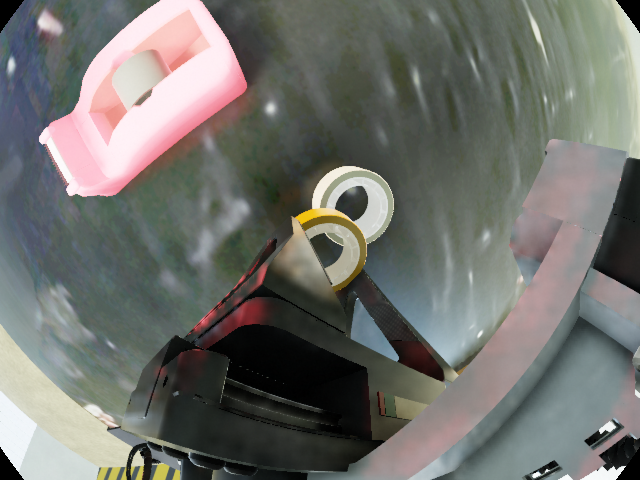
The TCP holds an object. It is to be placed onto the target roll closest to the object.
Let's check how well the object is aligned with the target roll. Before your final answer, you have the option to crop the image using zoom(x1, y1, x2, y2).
zoom(190, 180, 450, 440)
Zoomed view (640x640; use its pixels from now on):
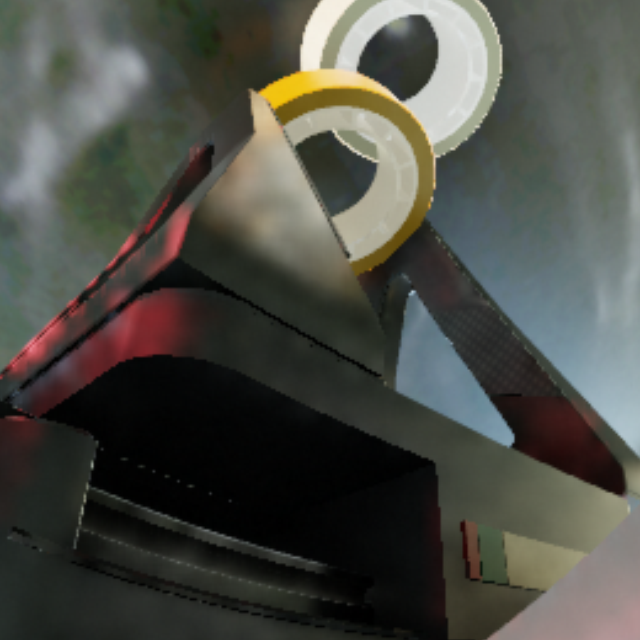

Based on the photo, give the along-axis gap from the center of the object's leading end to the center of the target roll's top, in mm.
1.0 mm

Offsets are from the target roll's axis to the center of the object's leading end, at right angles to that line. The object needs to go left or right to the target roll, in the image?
Right

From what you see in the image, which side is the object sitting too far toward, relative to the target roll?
The left

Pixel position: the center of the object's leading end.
(320, 166)

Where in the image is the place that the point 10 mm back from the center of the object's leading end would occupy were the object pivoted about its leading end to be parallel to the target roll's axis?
(331, 185)

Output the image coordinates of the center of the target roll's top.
(414, 73)

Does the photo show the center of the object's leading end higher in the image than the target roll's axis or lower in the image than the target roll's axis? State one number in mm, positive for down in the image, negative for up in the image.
18.8

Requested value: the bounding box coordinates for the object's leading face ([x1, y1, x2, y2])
[219, 68, 415, 253]

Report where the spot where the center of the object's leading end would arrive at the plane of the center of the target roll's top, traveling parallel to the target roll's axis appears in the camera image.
(319, 164)

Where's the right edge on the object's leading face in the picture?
(415, 157)
